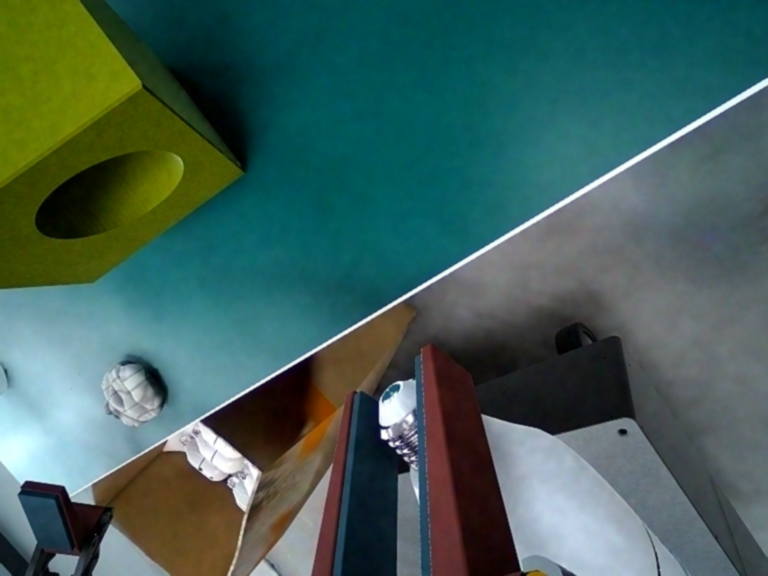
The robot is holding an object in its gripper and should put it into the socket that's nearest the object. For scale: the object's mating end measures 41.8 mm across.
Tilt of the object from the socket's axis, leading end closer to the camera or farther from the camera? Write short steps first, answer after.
Leading end at [389, 392]
50 mm back along its center line: [485, 488]
If it were straight, that would be at [478, 509]
The difference has a component of 7.1 px farther from the camera
At about 1.94 px/mm, that's 7.1 / 1.94 = 3.7 mm
Its tail end leans asin(3.7 / 50) = 4° that way, so its leading end points closer to the camera
So: Closer
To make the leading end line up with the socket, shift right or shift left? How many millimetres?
28.8 mm left
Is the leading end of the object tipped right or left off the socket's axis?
Left
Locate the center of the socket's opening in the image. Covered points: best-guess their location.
[117, 196]
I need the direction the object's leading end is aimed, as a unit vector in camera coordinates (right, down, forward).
[-0.67, -0.72, -0.19]
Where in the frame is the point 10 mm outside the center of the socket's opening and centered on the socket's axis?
[139, 223]
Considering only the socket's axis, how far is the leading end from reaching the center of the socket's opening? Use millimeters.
98.3 mm
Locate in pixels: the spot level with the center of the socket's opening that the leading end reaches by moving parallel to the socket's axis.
[197, 137]
